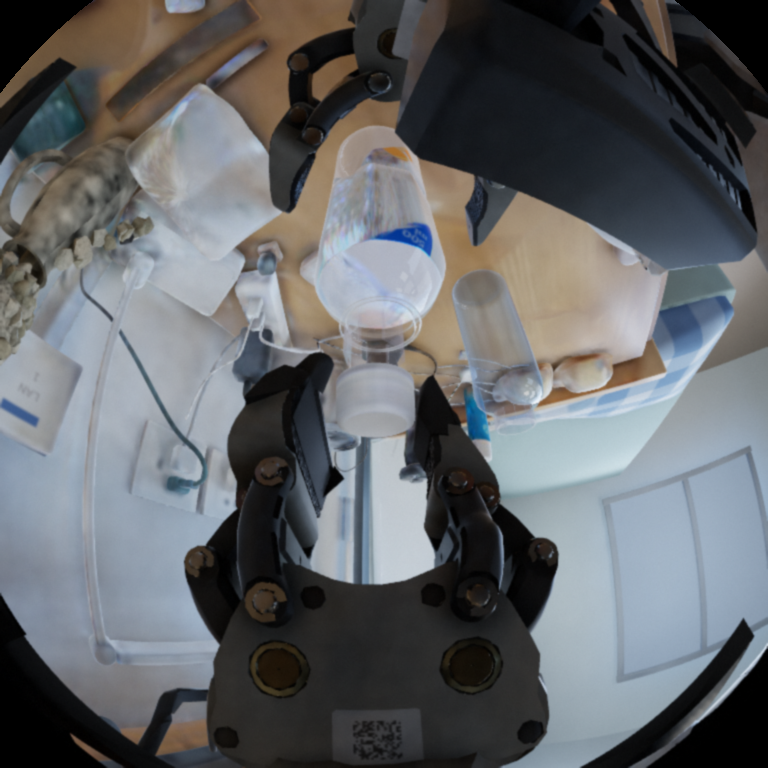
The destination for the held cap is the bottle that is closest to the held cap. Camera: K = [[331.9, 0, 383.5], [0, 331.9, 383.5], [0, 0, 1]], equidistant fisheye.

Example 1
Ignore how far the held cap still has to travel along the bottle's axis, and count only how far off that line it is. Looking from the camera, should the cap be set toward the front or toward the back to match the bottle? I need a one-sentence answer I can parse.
It should be set toward the front.
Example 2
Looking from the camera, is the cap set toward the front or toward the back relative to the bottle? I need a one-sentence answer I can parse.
It is set toward the back.
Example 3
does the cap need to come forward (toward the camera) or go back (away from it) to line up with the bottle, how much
forward, 7.1 mm
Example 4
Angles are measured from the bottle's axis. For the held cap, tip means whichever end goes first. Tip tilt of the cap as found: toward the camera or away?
As found, the tip is tilted 2° toward the camera.
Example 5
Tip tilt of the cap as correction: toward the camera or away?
As correction, the tip should be tilted 2° away from the camera.
